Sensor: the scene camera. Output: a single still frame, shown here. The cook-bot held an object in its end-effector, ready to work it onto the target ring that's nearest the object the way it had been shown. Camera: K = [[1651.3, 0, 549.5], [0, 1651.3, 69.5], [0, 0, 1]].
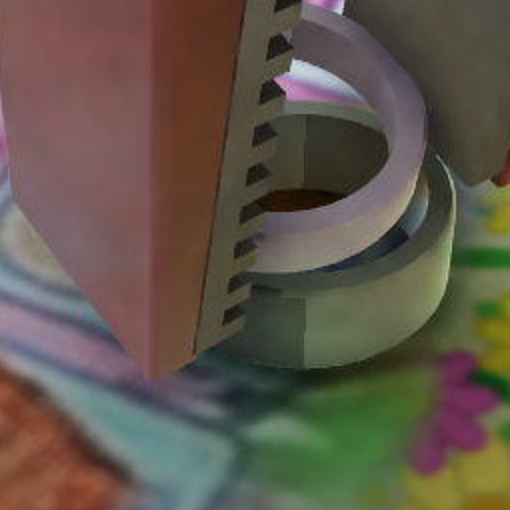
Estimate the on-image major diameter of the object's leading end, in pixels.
314 px
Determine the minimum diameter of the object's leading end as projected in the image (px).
241 px
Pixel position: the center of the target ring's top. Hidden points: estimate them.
[306, 188]
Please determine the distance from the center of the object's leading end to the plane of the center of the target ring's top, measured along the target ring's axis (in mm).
5.9 mm
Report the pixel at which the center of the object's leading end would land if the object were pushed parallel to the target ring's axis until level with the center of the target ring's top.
[263, 205]
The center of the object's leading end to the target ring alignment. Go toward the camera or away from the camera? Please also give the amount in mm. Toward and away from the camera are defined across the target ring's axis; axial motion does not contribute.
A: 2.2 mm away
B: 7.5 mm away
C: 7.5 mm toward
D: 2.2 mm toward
A
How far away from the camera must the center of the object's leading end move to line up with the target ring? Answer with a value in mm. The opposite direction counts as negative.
+2.2
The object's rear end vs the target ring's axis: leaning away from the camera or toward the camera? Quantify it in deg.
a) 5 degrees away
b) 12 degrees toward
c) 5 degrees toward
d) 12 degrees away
b
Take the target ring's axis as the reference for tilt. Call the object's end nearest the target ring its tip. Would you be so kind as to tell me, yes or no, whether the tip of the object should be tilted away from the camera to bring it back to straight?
No
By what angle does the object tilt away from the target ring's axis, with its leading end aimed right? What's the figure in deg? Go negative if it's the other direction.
-5
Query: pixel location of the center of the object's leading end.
[265, 147]
